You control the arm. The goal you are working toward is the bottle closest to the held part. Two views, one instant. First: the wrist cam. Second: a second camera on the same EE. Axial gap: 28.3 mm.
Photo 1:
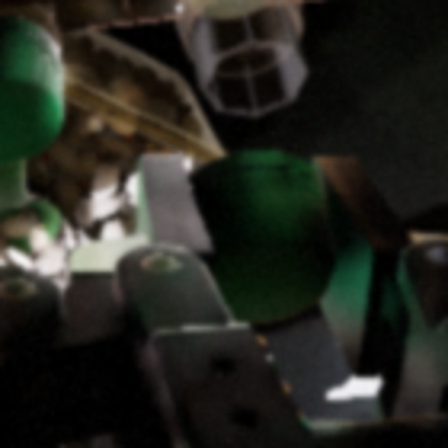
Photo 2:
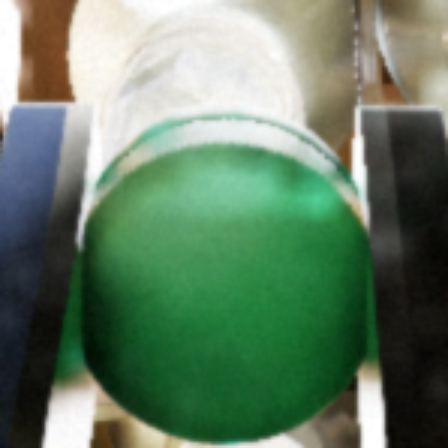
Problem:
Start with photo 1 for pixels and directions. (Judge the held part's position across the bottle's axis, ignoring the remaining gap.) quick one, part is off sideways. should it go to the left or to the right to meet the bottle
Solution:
to the right
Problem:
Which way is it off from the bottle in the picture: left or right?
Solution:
Left
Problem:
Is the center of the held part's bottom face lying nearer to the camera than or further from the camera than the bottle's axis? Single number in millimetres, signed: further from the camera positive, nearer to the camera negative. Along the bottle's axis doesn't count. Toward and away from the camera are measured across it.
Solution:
-2
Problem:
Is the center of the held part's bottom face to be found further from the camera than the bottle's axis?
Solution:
no
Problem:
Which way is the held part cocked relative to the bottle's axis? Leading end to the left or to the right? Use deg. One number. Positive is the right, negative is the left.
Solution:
+2
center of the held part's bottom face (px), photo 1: (249, 197)
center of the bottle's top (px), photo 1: (253, 79)
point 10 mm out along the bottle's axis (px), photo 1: (261, 118)
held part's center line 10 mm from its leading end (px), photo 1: (256, 246)
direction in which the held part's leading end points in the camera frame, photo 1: [0.01, -0.71, 0.70]
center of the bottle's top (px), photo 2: (192, 158)
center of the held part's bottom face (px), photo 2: (227, 237)
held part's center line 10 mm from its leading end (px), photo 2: (225, 271)
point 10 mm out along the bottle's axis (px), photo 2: (185, 181)
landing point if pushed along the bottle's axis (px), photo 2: (238, 161)
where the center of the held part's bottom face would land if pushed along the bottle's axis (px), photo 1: (226, 78)
